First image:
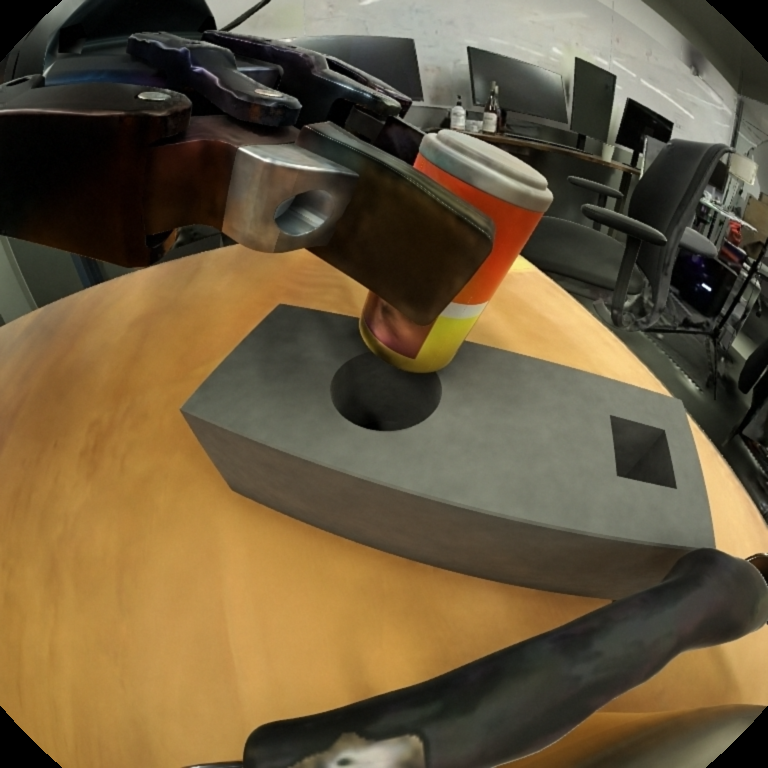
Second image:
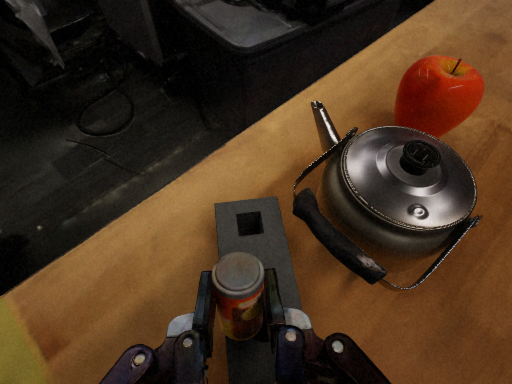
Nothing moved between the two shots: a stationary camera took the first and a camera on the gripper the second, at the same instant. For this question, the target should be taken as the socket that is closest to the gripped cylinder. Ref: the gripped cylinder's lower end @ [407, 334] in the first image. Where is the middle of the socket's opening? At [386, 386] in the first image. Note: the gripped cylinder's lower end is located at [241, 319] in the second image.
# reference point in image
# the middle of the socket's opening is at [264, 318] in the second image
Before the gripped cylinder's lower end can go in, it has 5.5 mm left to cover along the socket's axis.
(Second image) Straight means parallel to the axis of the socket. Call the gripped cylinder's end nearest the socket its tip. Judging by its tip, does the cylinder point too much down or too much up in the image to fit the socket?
down
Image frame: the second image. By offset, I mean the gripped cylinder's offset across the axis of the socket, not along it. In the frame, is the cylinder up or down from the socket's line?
It's down from the line in the frame.
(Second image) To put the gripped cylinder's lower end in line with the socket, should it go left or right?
Right
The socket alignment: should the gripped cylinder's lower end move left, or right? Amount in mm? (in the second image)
14.7 mm right
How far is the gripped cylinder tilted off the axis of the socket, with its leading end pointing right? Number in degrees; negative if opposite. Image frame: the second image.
1.2
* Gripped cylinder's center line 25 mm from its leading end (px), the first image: [444, 257]
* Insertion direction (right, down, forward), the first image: [-0.01, 0.71, 0.71]
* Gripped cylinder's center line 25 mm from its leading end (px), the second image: [239, 297]
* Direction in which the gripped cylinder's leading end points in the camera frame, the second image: [0.00, 0.78, 0.63]
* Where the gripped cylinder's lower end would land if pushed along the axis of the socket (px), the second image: [241, 320]
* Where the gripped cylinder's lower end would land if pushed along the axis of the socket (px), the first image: [406, 350]
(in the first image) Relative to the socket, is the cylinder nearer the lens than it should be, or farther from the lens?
Farther
